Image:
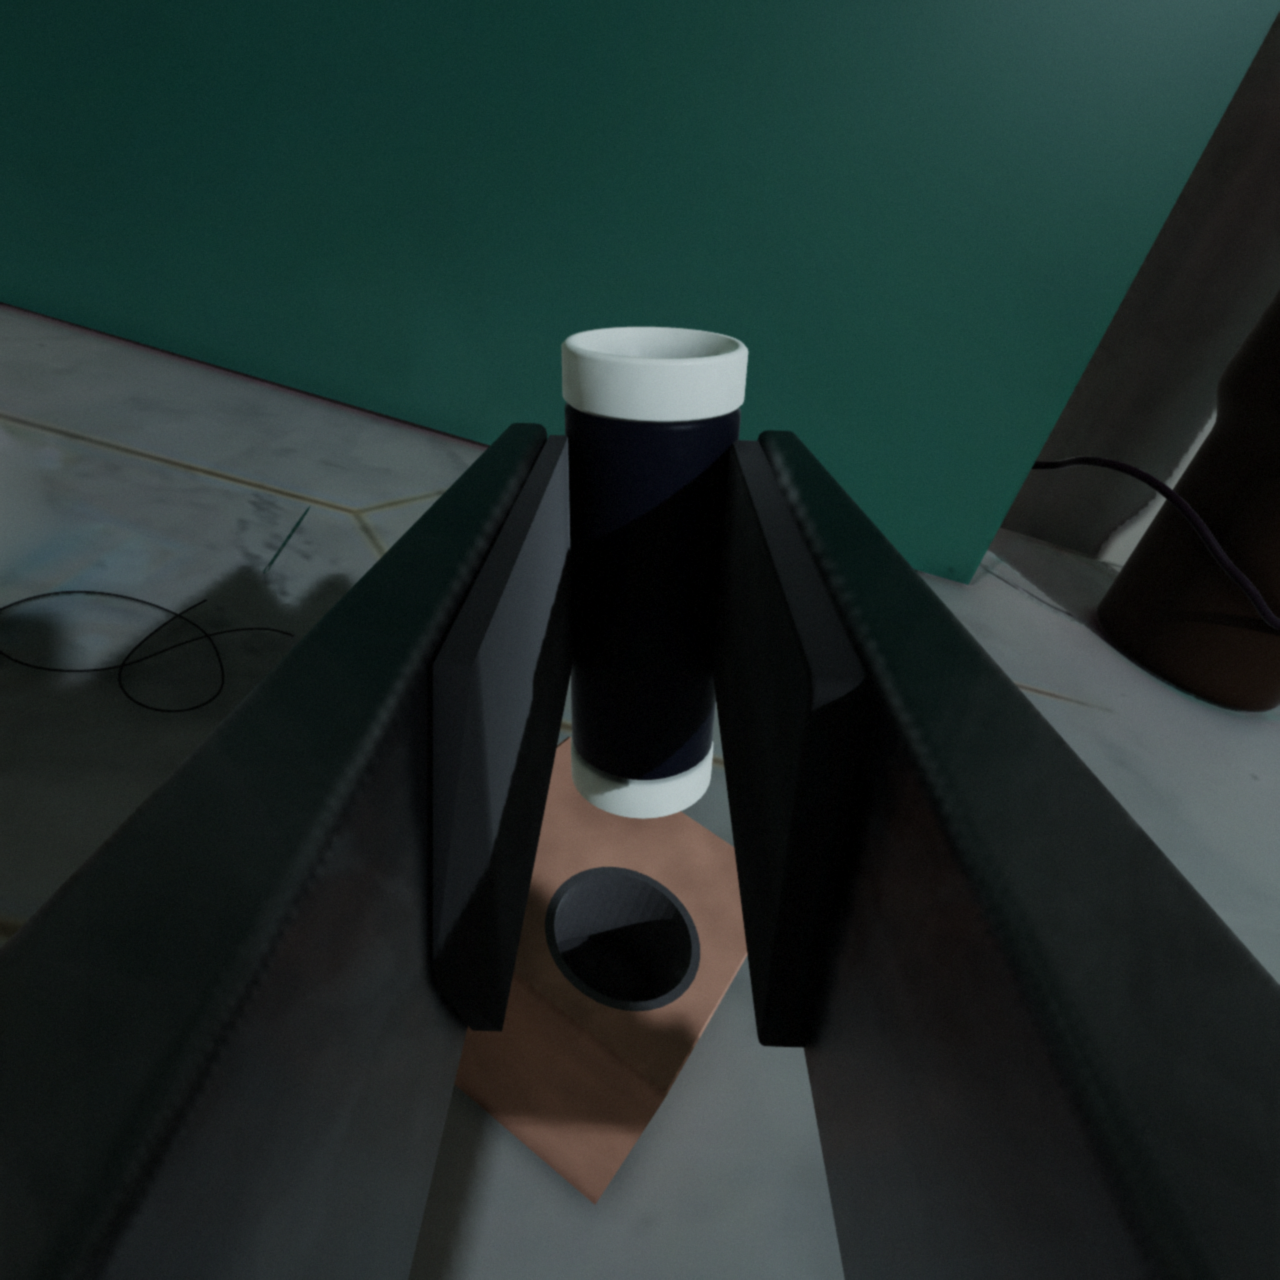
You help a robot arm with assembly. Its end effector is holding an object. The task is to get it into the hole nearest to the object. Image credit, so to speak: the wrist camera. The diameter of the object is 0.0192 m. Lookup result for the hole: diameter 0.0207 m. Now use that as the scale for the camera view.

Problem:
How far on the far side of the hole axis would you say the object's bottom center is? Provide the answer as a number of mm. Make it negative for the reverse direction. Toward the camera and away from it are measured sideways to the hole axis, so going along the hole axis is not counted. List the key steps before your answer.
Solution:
Bottom at (641, 772), hole at (624, 933)
Gap along the axis ≈ 22.6 mm
Pushed straight in, it lands at (597, 874)
Its miss has a component of 41.2 px to the far side
Scale that way ≈ 5.41 px/mm
Offset = 41.2 / 5.41 = 7.6 mm
Final answer: 7.6

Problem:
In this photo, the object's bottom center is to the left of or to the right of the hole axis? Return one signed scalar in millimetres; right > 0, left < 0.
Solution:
-7.1

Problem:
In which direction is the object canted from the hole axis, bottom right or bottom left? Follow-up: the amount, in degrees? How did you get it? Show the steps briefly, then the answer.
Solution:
Bottom at (641, 772)
50 mm back along its center line: (652, 409)
If it were straight, that would be at (781, 441)
The difference has a component of 131.2 px left
At about 9.37 px/mm, that's 131.2 / 9.37 = 14.0 mm
Its upper end leans asin(14.0 / 50) = 16° that way, so its bottom points right
Final answer: right, 16°

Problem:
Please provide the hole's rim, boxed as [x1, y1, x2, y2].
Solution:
[554, 873, 691, 1001]

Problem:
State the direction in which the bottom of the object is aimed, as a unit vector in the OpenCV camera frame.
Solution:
[-0.02, 0.86, 0.50]

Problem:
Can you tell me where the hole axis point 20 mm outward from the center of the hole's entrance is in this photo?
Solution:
(666, 844)

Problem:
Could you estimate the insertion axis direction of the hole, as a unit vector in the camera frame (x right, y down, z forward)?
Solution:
[-0.29, 0.78, 0.55]

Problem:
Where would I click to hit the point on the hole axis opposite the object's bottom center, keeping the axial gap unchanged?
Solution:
(673, 831)
